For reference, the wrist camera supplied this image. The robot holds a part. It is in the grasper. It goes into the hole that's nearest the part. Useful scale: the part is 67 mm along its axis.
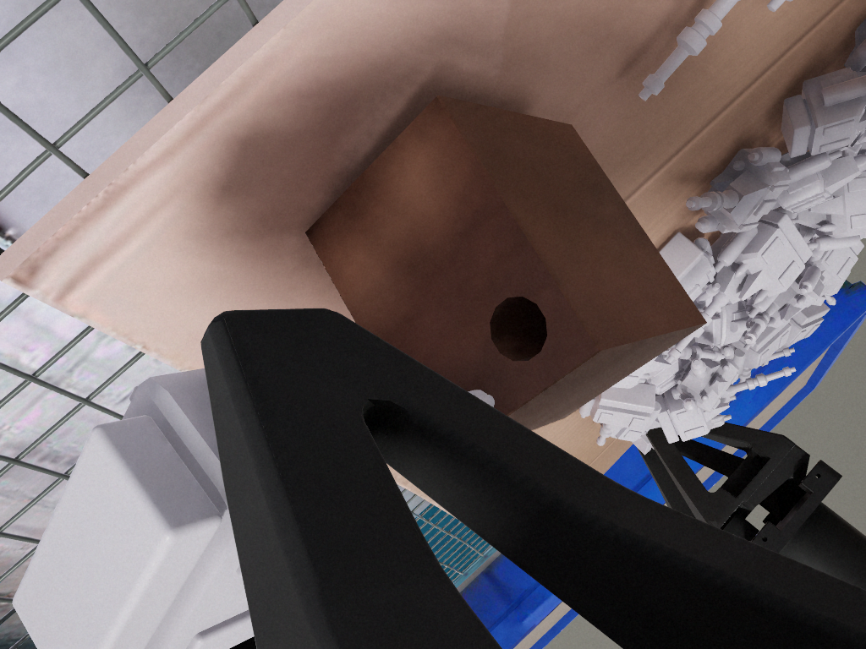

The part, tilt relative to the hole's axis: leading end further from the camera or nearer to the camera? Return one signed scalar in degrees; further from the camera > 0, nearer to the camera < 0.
-1
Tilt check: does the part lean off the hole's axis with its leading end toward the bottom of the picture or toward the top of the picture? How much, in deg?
0 deg
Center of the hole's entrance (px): [517, 329]
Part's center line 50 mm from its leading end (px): [214, 483]
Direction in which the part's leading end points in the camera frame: [0.59, -0.09, 0.80]
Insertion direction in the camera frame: [0.58, -0.09, 0.81]
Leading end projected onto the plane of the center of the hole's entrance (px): [524, 391]
